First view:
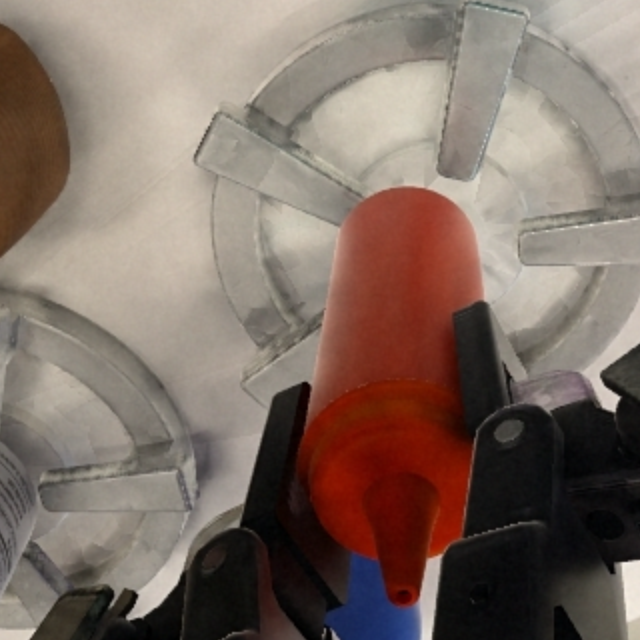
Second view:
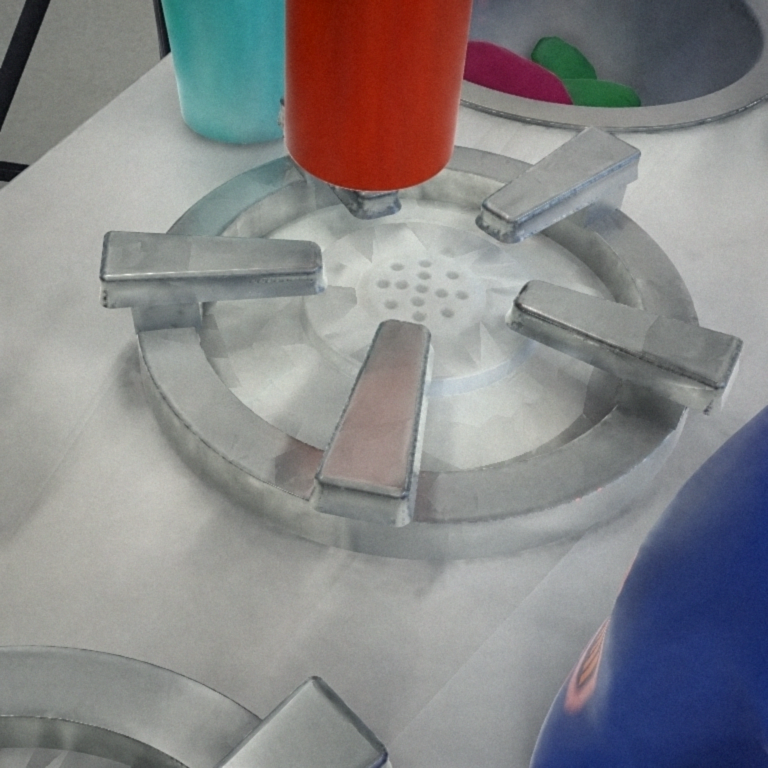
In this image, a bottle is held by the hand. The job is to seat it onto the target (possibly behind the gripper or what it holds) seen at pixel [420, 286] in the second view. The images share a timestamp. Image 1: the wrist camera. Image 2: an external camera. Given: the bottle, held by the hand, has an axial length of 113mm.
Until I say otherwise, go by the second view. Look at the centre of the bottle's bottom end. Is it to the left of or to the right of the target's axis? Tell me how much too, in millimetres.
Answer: 13.7 mm left

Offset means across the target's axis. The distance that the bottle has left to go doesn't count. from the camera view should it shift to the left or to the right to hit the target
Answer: to the right

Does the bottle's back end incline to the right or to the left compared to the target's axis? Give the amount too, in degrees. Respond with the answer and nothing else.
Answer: 1° right

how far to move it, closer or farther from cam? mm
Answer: closer, 4.5 mm
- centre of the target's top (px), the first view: (434, 241)
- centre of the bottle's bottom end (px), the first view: (406, 250)
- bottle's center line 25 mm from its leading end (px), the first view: (406, 298)
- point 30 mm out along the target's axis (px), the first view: (436, 287)
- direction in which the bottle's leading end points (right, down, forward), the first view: [-0.03, -0.42, 0.91]
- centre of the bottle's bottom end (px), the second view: (368, 143)
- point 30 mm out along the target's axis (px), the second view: (431, 177)
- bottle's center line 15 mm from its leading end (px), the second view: (373, 79)
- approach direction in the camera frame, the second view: [-0.05, 0.69, 0.72]
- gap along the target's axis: 34.2 mm
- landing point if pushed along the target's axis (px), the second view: (363, 270)
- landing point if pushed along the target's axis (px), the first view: (408, 202)

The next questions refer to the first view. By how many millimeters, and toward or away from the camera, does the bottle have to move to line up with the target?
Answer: 12.3 mm away from the camera.

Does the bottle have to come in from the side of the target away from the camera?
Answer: No
